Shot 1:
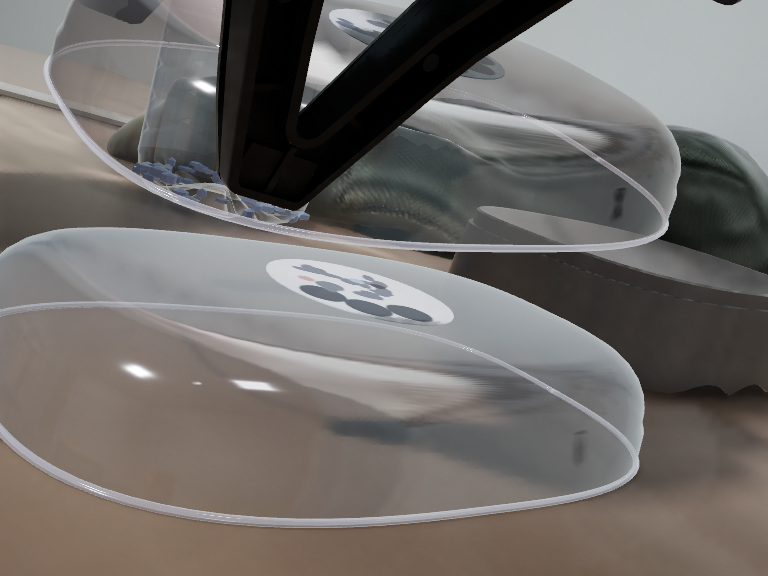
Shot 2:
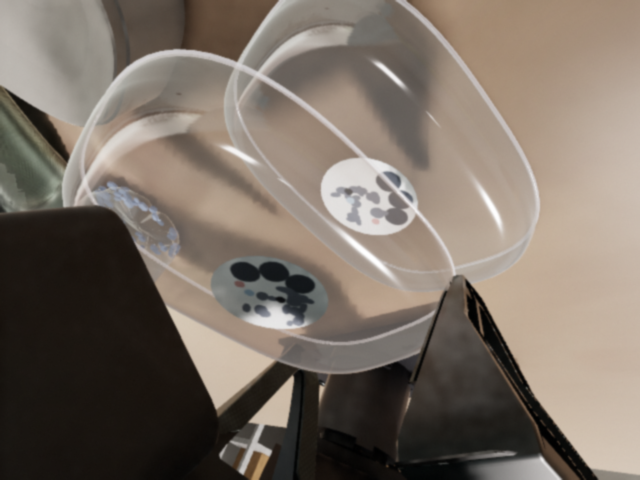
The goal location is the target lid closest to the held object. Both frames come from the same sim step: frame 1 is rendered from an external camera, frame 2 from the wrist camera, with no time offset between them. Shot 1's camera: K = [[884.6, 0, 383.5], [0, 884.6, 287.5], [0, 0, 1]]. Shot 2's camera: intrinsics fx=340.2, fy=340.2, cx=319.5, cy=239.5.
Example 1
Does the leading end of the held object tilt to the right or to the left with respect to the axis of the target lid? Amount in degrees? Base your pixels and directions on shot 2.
left, 11.8°

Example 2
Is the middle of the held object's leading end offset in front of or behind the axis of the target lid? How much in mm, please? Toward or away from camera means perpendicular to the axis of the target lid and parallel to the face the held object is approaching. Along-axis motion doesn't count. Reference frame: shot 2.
behind, 13.5 mm

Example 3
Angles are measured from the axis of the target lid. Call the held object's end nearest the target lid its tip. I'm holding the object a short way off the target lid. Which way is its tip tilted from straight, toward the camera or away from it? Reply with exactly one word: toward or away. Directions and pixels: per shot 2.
away

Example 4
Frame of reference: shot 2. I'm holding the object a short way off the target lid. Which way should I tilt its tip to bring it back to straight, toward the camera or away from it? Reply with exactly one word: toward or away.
toward

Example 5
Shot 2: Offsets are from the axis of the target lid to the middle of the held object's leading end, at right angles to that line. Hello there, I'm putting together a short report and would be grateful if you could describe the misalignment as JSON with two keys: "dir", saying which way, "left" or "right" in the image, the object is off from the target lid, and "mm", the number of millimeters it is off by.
{"dir": "left", "mm": 20.9}
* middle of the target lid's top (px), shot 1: (359, 289)
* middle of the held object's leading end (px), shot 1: (385, 141)
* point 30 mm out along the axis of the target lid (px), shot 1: (400, 140)
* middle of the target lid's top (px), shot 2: (367, 200)
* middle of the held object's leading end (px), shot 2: (282, 247)
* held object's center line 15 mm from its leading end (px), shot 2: (274, 279)
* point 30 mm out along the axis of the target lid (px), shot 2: (343, 259)
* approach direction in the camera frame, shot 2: [0.35, -0.72, 0.61]
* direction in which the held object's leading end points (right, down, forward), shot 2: [0.11, -0.69, 0.71]
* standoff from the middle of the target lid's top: 27.7 mm
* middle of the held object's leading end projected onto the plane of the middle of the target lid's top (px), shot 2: (309, 199)
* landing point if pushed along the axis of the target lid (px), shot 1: (352, 262)
